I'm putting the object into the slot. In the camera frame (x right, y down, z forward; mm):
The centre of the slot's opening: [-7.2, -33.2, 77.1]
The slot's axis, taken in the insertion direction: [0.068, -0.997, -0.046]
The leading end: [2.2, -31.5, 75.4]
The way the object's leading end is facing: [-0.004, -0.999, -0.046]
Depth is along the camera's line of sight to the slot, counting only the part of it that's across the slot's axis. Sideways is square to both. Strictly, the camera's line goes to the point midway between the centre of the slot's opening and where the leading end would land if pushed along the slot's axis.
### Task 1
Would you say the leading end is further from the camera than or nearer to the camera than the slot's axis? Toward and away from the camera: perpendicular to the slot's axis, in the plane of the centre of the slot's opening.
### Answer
Nearer
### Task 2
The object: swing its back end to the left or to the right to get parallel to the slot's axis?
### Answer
Left
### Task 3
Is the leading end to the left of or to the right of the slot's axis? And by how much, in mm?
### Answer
9 mm right
